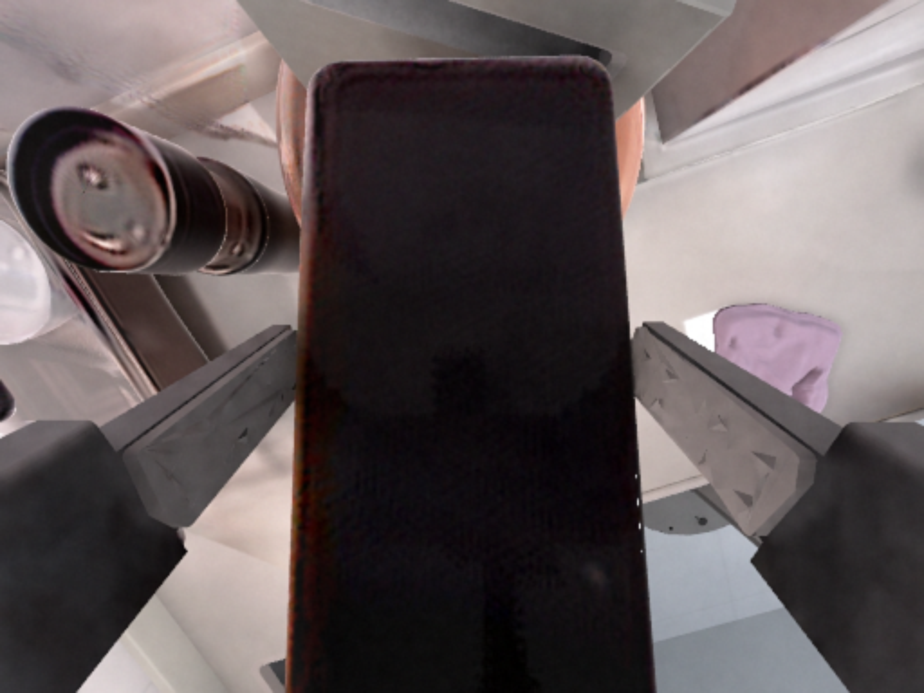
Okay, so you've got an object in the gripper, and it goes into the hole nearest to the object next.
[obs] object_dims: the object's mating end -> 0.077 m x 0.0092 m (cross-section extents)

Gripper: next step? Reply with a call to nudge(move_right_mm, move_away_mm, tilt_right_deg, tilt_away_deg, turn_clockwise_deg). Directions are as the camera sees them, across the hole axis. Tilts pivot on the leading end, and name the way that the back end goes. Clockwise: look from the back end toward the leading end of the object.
nudge(-3.4, 0.1, -10, 21, 4)
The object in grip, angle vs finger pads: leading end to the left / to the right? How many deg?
Left, 1°
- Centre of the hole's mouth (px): (452, 25)
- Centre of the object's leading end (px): (457, 71)
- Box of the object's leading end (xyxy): [321, 50, 594, 89]
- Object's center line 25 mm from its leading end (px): (459, 159)
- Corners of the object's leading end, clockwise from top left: (321, 57), (594, 50), (581, 83), (336, 89)
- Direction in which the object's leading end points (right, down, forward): [-0.02, -0.99, 0.10]
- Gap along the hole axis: 9 mm
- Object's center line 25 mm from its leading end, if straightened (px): (437, 172)
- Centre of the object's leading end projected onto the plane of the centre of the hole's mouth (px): (465, 30)
